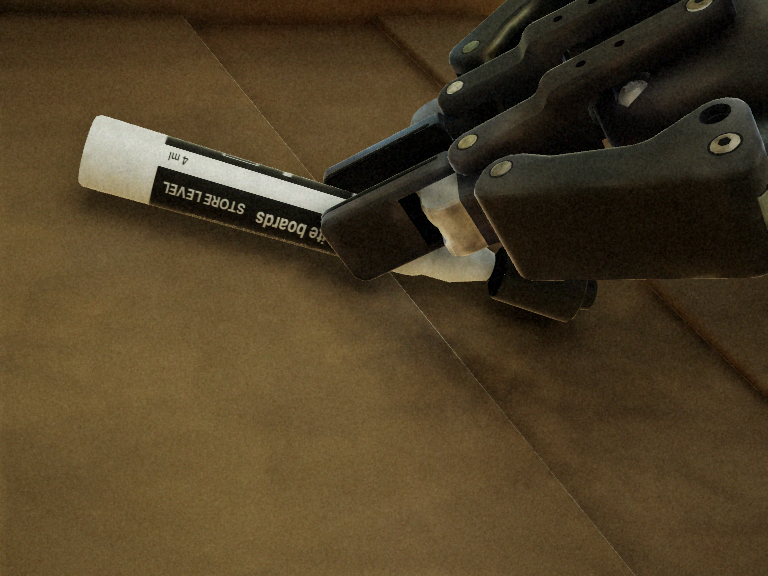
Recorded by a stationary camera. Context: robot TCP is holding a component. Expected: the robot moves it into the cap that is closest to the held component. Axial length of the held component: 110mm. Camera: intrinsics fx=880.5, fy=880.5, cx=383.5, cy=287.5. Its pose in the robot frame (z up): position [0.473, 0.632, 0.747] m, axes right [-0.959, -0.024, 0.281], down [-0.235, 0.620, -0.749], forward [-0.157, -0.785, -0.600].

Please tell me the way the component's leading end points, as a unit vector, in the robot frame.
[-1.00, -0.03, -0.06]
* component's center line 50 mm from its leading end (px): (317, 216)
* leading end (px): (489, 266)

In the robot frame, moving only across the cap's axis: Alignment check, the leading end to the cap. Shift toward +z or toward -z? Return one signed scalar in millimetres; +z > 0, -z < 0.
-0.3
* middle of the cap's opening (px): (498, 271)

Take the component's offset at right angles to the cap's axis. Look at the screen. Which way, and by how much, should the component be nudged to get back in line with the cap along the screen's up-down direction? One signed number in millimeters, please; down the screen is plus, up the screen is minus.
+0.8 mm

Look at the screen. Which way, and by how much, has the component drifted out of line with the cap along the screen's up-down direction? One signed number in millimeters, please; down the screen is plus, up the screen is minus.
-0.8 mm

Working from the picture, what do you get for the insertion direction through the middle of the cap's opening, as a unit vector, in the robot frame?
[-1.00, -0.01, 0.01]

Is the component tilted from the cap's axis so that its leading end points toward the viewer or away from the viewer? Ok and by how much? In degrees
away, 3.5 degrees

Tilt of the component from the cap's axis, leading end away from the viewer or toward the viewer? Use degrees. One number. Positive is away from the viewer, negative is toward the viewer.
3.5

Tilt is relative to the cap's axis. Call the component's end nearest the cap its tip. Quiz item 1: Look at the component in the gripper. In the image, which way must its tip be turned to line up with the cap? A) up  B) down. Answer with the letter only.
A

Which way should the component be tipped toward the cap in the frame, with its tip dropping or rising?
rising
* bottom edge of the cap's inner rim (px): (491, 297)
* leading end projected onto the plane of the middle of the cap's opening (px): (498, 268)
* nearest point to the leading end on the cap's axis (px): (488, 269)
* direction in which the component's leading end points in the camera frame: [0.94, 0.26, 0.22]
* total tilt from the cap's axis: 4.4 degrees
